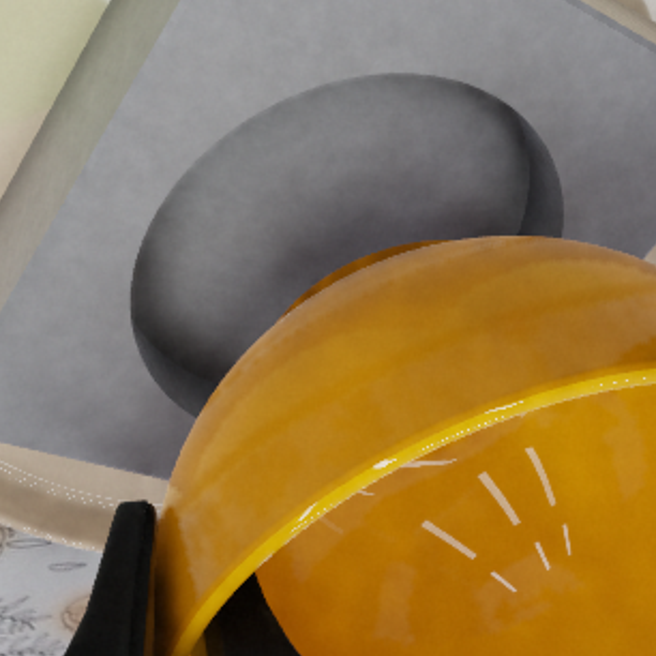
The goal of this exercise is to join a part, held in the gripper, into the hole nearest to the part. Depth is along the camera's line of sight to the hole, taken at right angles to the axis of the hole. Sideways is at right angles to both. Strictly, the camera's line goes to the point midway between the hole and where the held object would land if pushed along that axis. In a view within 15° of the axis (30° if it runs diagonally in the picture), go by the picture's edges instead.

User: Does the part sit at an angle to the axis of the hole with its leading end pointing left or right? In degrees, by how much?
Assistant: right, 3 degrees
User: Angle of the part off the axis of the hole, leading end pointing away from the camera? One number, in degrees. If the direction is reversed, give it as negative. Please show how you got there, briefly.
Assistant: Leading end at x=397, y=350
50 mm back along its center line: x=503, y=581
If it were straight, that would be at x=509, y=560
The difference has a component of 17.7 px away from the camera
At about 3.7 px/mm, that's 17.7 / 3.7 = 4.8 mm
Its tail end leans asin(4.8 / 50) = 6° that way, so its leading end points toward the camera
Final answer: -6
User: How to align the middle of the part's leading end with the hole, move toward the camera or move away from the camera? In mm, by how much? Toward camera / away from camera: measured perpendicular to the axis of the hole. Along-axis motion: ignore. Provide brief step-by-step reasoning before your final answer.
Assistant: Leading end at x=397, y=350, hole at x=355, y=276
Gap along the axis ≈ 16.0 mm
Pushed straight in, it lands at x=368, y=296
Its miss has a component of 23.6 px away from the camera
Scale that way ≈ 3.9 px/mm
Offset = 23.6 / 3.9 = 6.1 mm
Final answer: toward, 6.1 mm
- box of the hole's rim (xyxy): [130, 74, 562, 443]
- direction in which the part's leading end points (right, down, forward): [-0.29, -0.68, 0.67]
